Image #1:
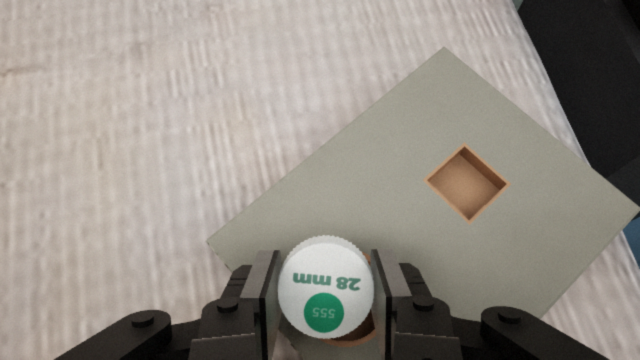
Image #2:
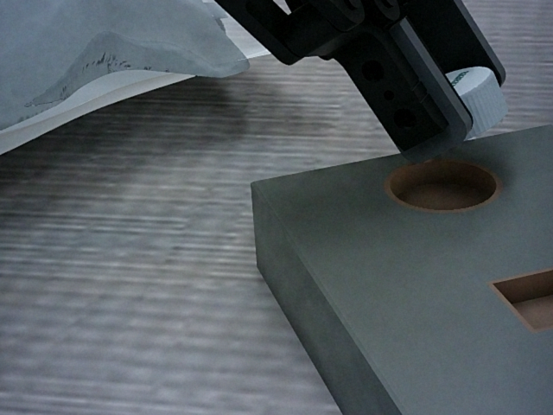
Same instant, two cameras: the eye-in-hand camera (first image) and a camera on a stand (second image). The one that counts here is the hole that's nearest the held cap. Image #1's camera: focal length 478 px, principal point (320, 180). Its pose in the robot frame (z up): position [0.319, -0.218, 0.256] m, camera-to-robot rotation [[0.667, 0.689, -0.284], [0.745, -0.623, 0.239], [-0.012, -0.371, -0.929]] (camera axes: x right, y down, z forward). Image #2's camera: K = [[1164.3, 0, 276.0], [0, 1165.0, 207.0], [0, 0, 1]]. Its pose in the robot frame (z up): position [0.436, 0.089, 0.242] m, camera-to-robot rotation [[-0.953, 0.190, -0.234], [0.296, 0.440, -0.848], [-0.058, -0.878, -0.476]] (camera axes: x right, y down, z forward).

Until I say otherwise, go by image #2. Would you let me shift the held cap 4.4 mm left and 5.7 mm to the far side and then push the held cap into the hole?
No. That move goes the wrong way. Tilt the held cap's top 20.6 deg right and 6.7 deg to the near side, pivoting on its leading end. Move the held cap 4.4 mm left and 5.7 mm to the near side. Then slide it straight in.
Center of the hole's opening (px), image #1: (344, 295)
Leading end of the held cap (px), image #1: (326, 280)
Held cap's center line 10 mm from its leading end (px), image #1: (325, 287)
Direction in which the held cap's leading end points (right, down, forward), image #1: [0.01, 0.00, 1.00]
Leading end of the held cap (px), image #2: (458, 126)
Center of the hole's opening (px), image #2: (442, 184)
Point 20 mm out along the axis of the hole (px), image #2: (443, 124)
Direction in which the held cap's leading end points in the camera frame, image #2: [0.39, 0.87, 0.30]
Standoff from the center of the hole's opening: 16.5 mm
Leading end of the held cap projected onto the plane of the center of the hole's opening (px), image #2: (457, 176)
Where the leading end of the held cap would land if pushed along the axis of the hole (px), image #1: (326, 288)
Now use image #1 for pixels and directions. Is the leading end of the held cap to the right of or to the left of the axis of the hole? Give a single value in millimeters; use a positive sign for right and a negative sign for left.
-6.7
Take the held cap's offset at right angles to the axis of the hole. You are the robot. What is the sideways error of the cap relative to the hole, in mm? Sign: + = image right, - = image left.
-6.7 mm
